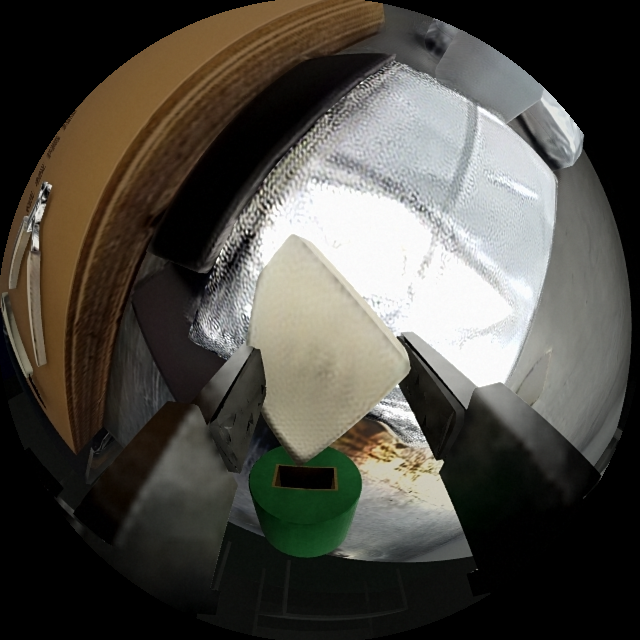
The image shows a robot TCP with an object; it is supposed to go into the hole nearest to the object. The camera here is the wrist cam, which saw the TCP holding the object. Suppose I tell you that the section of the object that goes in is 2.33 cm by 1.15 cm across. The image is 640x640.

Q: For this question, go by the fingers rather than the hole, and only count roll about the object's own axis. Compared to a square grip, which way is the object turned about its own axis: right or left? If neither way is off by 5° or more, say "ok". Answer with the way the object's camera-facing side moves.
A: Left
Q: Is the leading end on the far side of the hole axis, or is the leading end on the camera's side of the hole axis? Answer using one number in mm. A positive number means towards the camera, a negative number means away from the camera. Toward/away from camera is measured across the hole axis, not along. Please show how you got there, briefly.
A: Leading end at (304, 457), hole at (305, 477)
Gap along the axis ≈ 13.4 mm
Pushed straight in, it lands at (304, 477)
Its miss has a component of 0.3 px towards the camera
Scale that way ≈ 1.72 px/mm
Offset = 0.3 / 1.72 = 0.2 mm
Answer: 0.2
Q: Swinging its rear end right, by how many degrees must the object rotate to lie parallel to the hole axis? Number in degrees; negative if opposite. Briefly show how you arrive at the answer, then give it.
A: Leading end at (304, 457)
50 mm back along its center line: (305, 331)
If it were straight, that would be at (306, 331)
The difference has a component of 0.5 px left
At about 3.43 px/mm, that's 0.5 / 3.43 = 0.1 mm
Its rear end leans asin(0.1 / 50) = 0° that way
Answer: 0
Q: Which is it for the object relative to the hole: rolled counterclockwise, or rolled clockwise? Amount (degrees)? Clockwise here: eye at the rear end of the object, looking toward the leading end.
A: Clockwise, 19°
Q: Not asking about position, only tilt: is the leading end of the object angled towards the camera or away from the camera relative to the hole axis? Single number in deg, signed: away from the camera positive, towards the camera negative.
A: 0
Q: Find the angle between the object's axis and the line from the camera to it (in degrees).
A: 44°
